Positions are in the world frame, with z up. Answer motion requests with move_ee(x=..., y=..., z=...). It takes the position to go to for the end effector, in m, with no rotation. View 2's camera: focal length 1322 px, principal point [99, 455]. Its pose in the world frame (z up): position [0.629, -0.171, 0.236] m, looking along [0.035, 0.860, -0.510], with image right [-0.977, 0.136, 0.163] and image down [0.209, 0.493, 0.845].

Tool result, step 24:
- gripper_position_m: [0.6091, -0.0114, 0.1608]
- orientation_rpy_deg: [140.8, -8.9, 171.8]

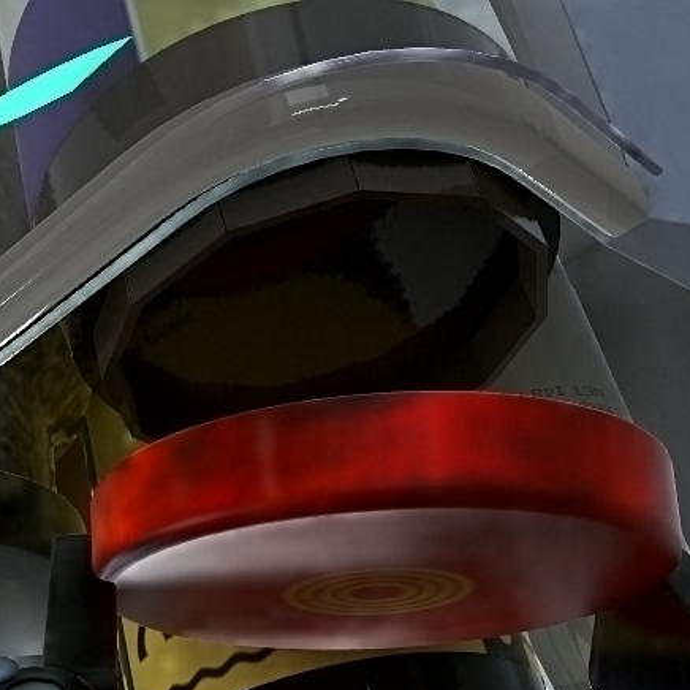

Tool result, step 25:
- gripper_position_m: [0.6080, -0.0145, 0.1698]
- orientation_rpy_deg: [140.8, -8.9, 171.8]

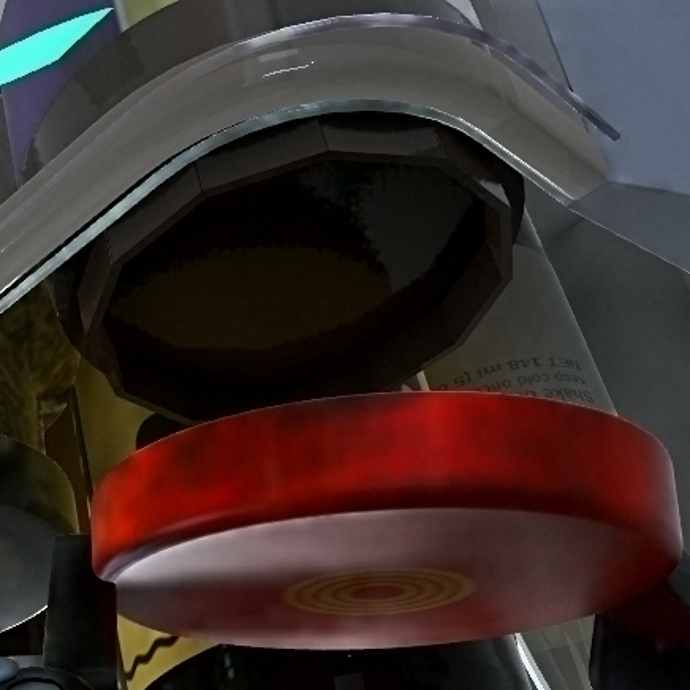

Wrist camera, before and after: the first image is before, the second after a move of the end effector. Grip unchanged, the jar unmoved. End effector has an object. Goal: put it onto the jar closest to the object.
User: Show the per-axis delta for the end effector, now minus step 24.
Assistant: [-0.0011, -0.0031, 0.0090]
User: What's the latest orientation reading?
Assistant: [140.8, -8.9, 171.8]
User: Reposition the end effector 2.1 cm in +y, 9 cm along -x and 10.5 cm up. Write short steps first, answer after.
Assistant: Now at [0.6080, -0.0145, 0.1698]
Move by [-0.0900, 0.0210, 0.1050]
x: 0.6080 - 0.0900 = 0.5180
y: -0.0145 + 0.0210 = 0.0065
z: 0.1698 + 0.1050 = 0.2748
Answer: move_ee(x=0.5180, y=0.0065, z=0.2748)
